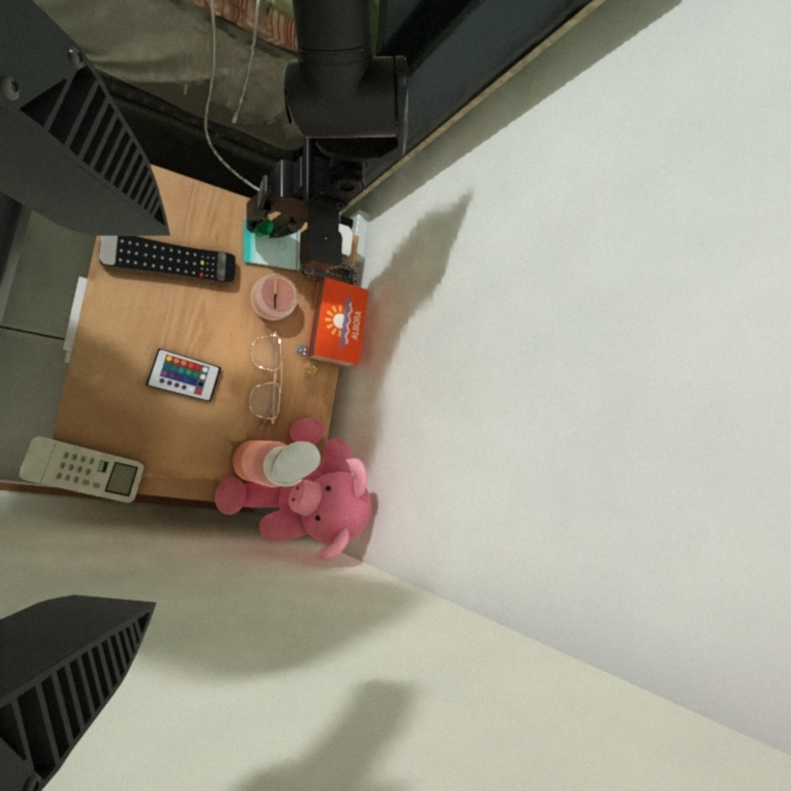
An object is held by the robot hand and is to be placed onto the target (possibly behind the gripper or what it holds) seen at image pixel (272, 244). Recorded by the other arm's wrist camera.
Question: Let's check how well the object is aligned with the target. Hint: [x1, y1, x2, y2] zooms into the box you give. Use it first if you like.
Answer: [170, 120, 340, 290]
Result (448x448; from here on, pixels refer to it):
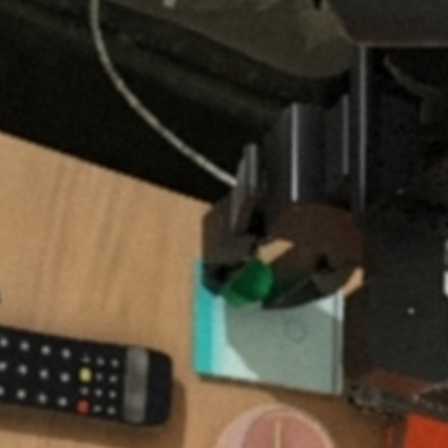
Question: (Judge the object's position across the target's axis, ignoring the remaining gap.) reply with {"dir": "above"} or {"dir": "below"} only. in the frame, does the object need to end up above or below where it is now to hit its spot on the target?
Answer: {"dir": "below"}
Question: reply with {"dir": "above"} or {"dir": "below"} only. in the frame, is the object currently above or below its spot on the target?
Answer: {"dir": "above"}
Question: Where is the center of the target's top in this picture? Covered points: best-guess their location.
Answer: (270, 326)
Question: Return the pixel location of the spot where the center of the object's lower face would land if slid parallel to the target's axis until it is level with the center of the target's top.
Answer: (233, 289)
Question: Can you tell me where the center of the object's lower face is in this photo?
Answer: (237, 284)
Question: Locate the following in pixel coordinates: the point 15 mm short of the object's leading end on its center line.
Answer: (248, 276)
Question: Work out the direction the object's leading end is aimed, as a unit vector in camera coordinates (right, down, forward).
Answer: [-0.61, 0.05, 0.79]
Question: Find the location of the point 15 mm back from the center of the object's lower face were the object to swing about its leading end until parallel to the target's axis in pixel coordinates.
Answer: (244, 276)
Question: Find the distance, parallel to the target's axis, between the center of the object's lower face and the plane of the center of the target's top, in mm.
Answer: Hard to tell from this far: probably 0 to 74 mm. A closer look would help.
